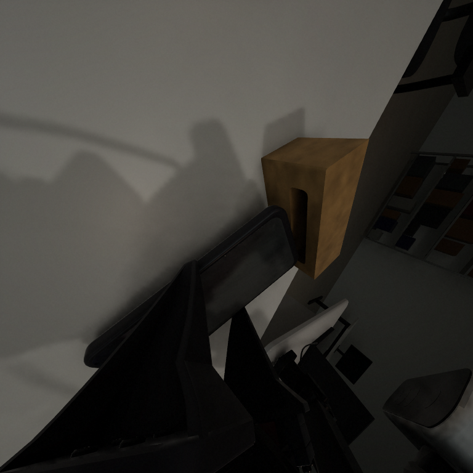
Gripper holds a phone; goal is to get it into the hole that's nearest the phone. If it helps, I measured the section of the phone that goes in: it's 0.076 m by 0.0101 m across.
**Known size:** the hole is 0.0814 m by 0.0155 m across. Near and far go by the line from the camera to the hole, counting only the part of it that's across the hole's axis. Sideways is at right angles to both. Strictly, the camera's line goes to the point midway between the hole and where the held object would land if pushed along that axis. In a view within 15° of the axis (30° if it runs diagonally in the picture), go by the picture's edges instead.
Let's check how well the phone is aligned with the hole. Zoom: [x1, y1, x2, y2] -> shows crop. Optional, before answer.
[150, 150, 340, 340]
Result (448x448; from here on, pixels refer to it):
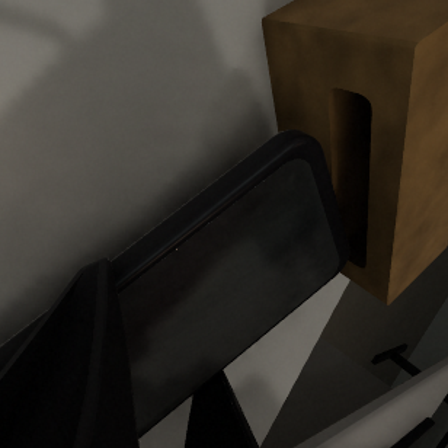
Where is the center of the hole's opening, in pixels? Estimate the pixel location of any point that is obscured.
(349, 192)
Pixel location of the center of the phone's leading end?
(331, 199)
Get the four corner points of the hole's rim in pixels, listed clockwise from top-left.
(327, 85), (372, 97), (365, 271), (335, 252)
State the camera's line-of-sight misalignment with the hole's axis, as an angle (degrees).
55 degrees
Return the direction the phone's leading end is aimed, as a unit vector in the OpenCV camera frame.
[0.79, -0.61, 0.09]
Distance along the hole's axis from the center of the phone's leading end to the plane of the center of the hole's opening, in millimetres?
6.9 mm
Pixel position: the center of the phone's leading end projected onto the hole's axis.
(336, 203)
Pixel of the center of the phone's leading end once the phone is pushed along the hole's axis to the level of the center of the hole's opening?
(344, 188)
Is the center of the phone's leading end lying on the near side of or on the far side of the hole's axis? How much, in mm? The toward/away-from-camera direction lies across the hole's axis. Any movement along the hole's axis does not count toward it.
Far side, 0.5 mm
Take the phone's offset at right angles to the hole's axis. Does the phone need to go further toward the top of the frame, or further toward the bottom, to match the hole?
Further toward the bottom
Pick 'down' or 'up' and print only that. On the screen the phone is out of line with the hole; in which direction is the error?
up
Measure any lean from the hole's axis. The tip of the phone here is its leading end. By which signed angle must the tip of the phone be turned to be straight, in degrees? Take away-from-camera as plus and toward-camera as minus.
+12°
